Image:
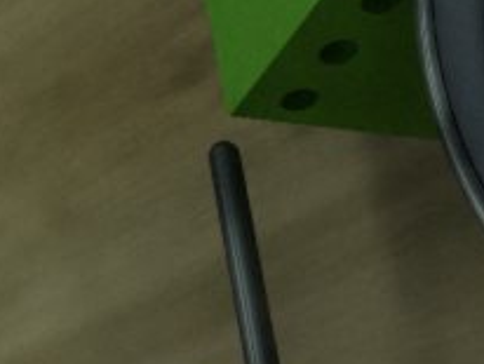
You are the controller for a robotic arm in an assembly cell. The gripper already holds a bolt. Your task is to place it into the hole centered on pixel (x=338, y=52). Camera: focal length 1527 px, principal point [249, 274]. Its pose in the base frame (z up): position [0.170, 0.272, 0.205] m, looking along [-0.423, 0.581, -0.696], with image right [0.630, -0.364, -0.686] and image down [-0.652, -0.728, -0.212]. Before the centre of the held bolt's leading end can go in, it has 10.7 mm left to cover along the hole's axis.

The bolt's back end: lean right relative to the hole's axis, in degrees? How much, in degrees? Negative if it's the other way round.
-0.6

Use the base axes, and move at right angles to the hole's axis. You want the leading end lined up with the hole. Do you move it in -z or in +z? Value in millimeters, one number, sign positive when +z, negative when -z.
-10.8

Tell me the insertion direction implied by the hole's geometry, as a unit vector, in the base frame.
[0.28, 0.96, 0.00]

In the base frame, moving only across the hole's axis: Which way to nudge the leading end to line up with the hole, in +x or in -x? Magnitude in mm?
+x, 13.7 mm

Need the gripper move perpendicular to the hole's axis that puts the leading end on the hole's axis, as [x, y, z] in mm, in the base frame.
[13.7, -4.0, -10.8]

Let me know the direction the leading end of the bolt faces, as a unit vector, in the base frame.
[0.29, 0.96, 0.00]

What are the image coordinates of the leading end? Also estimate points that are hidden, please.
[222, 147]

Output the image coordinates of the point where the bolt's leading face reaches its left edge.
[206, 150]

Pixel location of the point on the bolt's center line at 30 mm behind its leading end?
[260, 352]

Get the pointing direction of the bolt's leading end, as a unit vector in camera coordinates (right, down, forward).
[-0.16, -0.89, 0.43]

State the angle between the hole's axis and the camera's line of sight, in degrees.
56.6°

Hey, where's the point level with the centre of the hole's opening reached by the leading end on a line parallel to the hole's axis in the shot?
[209, 80]

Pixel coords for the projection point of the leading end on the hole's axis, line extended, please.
[354, 118]
